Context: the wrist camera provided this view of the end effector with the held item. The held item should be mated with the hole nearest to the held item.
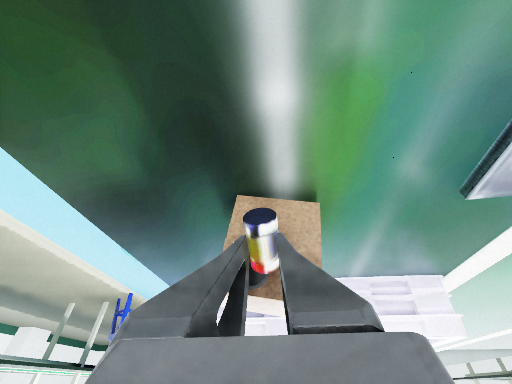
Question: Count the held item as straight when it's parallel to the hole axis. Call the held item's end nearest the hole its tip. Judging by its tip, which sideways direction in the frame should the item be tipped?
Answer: Left
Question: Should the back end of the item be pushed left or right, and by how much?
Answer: Right, 4°
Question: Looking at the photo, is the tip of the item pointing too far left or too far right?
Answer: It's pointing too far right.
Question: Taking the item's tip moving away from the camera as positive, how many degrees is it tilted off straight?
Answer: -24°
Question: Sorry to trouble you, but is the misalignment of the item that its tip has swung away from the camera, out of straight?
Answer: No
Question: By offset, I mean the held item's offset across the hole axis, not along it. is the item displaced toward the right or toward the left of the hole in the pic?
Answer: toward the right
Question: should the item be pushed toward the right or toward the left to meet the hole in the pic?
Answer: toward the left
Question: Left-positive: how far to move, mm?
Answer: 9.9 mm
